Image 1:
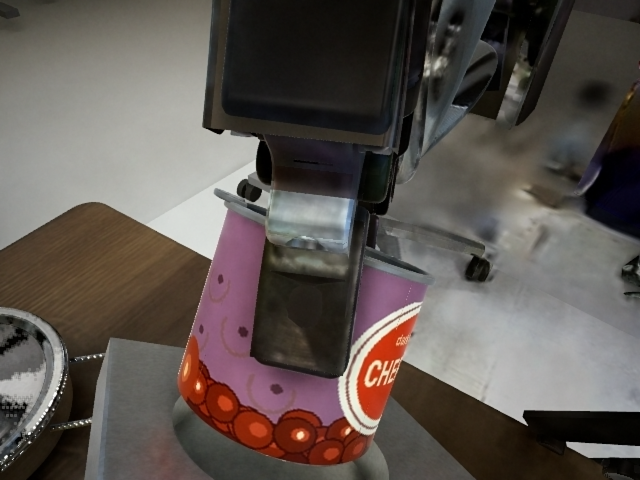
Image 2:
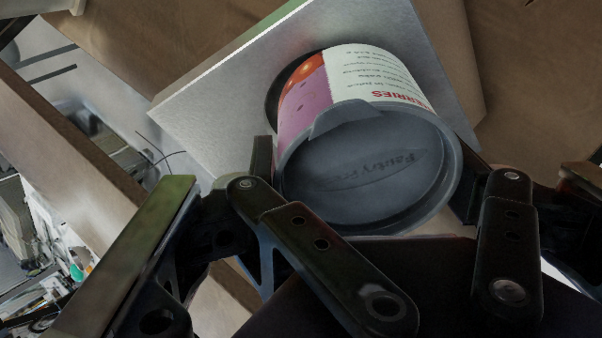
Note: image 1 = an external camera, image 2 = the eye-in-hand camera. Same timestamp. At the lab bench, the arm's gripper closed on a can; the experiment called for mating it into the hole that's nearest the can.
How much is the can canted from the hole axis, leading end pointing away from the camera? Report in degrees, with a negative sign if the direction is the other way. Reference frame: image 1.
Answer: -1.2

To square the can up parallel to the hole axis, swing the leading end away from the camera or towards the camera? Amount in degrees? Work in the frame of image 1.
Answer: away, 1.2°

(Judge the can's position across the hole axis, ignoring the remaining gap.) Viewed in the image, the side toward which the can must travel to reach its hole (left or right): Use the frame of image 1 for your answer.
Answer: Right

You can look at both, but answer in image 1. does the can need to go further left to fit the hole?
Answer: no

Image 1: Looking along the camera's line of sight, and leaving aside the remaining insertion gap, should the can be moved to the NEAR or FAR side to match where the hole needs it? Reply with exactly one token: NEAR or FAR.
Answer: NEAR

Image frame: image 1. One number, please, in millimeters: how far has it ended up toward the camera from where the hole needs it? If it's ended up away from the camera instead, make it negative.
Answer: -5.7 mm
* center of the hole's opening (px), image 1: (283, 432)
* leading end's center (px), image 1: (274, 402)
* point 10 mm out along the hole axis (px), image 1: (293, 401)
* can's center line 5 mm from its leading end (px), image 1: (279, 388)
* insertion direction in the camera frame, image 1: [-0.31, 0.95, 0.08]
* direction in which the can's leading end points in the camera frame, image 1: [-0.35, 0.93, 0.06]
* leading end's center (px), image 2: (346, 107)
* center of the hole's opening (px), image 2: (332, 114)
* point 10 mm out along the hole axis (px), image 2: (335, 125)
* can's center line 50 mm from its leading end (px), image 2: (366, 182)
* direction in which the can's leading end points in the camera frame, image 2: [-0.06, -0.65, 0.76]
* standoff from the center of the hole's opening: 5.0 mm
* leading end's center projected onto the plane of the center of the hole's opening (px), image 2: (344, 102)
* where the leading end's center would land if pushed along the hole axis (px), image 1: (269, 417)

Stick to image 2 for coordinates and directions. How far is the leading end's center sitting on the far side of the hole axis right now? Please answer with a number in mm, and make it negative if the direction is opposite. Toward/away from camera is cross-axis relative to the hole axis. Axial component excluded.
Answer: -4.5

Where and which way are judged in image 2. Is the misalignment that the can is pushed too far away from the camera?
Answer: No
